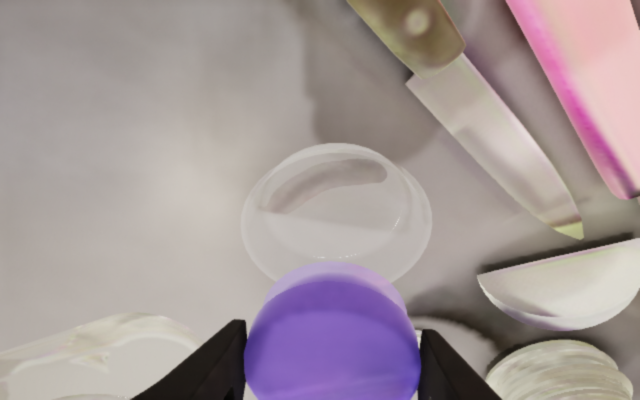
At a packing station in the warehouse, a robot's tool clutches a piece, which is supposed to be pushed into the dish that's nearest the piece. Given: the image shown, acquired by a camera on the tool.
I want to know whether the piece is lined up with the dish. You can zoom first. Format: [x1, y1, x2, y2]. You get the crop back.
[140, 10, 530, 400]
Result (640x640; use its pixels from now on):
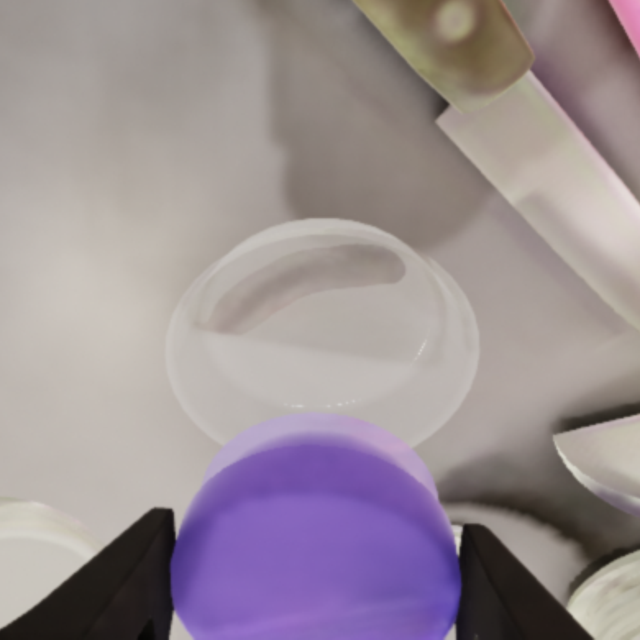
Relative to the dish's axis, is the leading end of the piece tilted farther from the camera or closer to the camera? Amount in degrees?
8° farther
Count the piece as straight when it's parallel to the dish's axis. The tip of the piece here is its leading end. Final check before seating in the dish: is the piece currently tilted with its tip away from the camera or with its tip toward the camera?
It is tilted with its tip 8° away from the camera.
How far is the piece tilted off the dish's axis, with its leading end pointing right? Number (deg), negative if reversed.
4
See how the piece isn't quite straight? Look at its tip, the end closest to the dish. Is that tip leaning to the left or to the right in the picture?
Right
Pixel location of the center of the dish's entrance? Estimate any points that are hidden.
(322, 361)
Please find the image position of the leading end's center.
(318, 509)
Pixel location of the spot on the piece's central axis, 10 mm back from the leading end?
(315, 556)
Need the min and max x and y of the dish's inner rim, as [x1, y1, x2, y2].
[174, 236, 469, 464]
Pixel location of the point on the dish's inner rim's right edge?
(470, 355)
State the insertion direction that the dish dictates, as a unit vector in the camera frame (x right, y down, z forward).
[-0.01, -0.59, 0.81]
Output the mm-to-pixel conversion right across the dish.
5.2
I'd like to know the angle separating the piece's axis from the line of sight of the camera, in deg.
42
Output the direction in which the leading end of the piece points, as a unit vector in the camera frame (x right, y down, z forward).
[0.06, -0.47, 0.88]
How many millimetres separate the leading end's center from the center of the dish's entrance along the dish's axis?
35.5 mm
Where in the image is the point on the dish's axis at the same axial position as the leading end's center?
(329, 506)
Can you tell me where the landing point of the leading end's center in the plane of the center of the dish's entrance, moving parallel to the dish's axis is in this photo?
(312, 365)
